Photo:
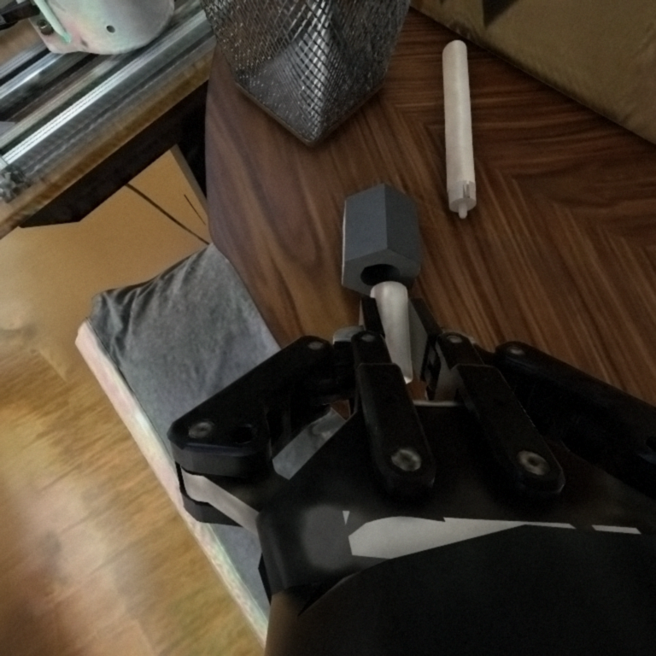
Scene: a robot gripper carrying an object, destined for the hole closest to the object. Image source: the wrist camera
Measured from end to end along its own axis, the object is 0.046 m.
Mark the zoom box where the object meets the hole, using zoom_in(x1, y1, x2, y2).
zoom_in(320, 240, 460, 380)
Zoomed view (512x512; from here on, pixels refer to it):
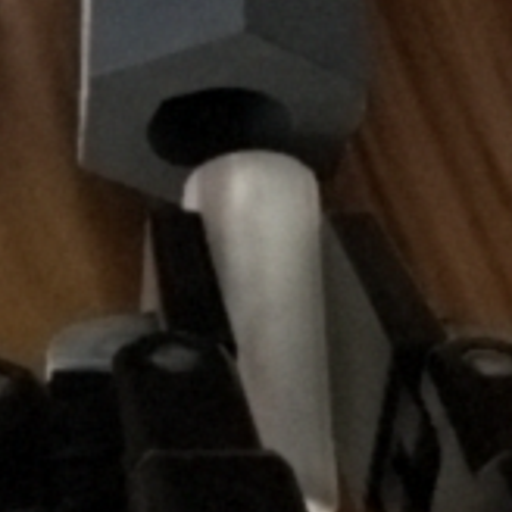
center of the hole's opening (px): (218, 130)
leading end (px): (247, 179)
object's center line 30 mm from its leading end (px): (257, 391)
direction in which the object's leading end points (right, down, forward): [0.02, -0.92, 0.39]
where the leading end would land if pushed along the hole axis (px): (246, 166)
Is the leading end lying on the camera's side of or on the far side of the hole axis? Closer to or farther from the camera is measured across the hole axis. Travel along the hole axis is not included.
far side
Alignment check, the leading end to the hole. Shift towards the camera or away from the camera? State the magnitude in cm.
towards, 0.9 cm
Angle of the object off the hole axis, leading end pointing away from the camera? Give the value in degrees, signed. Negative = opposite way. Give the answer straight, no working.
-4
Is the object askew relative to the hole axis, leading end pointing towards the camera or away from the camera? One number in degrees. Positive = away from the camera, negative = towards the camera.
-4
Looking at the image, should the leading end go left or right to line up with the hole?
left
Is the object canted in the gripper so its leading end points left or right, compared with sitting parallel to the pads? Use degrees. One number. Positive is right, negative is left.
0
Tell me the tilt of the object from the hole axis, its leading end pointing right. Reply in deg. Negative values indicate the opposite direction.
0
